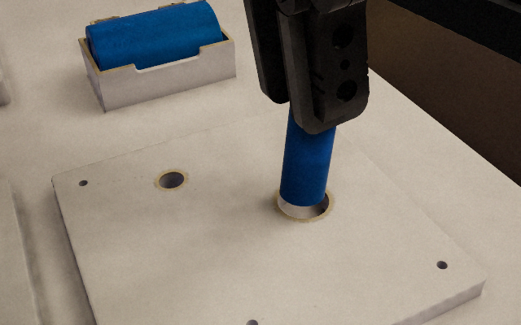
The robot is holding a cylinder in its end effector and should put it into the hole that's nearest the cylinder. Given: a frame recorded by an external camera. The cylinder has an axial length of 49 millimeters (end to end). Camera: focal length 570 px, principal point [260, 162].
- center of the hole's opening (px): [303, 200]
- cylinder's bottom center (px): [301, 194]
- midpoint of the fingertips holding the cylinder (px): [310, 84]
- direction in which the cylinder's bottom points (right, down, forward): [-0.08, 0.85, 0.53]
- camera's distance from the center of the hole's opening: 20.0 cm
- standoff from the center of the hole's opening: 4.9 mm
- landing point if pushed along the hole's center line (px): [301, 204]
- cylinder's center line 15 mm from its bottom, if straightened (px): [302, 160]
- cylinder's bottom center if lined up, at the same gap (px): [303, 189]

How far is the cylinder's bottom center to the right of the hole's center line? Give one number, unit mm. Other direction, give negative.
-0.5

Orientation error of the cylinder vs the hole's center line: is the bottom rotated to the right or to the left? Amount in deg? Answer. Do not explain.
5° left

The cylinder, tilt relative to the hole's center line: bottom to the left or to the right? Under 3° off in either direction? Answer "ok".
left

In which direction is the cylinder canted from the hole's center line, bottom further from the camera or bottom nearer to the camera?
nearer

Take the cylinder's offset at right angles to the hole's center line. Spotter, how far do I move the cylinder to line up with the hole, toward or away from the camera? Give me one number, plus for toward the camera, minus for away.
-2.3 mm

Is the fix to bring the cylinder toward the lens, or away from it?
Away from the lens, 2.3 mm.
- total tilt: 10°
